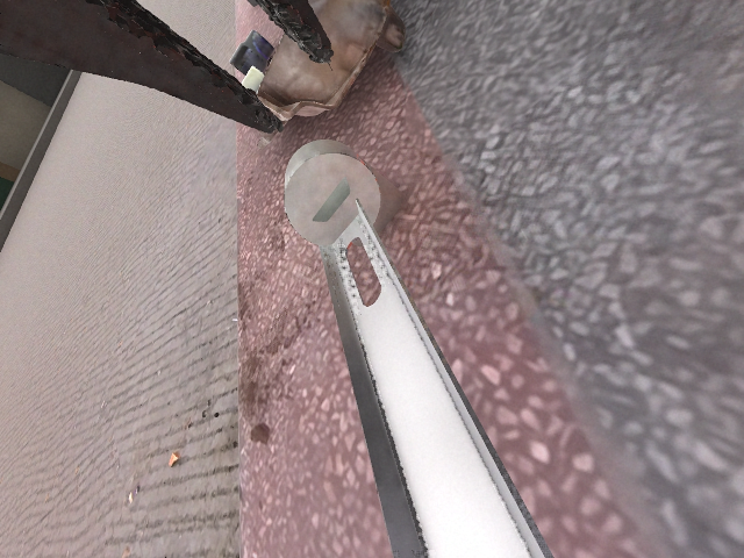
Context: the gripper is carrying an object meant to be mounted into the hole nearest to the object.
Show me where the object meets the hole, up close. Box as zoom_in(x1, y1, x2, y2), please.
zoom_in(190, 90, 450, 350)
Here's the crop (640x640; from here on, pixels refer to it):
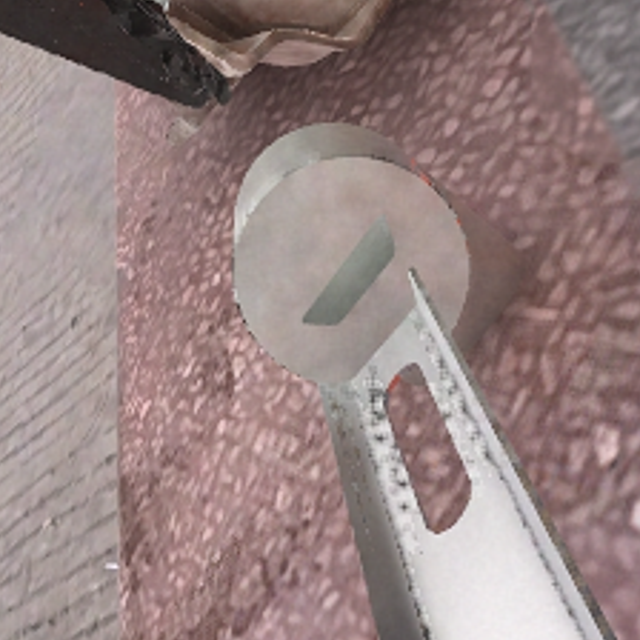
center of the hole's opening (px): [354, 278]
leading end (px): [376, 336]
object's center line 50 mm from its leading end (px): [463, 562]
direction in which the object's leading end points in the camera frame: [-0.23, -0.54, 0.81]
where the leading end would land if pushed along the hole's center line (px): [354, 276]

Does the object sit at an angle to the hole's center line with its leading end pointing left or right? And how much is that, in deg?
left, 1°

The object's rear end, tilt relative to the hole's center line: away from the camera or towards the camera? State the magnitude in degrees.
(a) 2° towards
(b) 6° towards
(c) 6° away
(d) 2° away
c

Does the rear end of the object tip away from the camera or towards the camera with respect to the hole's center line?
away
